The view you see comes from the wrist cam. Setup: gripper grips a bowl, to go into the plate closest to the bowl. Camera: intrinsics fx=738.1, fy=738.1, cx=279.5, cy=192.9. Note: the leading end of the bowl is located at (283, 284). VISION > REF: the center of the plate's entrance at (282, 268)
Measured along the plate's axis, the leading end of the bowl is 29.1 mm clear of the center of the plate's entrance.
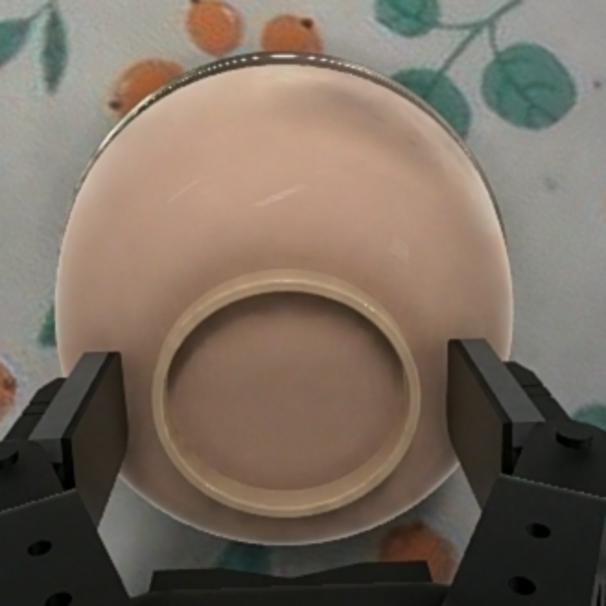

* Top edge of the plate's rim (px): (282, 61)
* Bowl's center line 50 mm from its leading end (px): (285, 381)
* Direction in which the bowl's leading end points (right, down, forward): [0.00, -0.28, 0.96]
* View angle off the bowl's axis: 23 deg
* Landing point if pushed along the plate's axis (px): (282, 287)
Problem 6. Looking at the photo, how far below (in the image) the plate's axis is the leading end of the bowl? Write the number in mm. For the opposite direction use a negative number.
6.0
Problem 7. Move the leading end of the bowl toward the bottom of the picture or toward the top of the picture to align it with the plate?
Up
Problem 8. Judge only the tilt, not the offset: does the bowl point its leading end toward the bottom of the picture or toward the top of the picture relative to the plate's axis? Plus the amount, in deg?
Up, 25 deg
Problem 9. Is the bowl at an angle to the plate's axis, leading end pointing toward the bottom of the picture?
No
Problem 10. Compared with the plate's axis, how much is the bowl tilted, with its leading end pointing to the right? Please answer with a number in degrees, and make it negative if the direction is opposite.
0
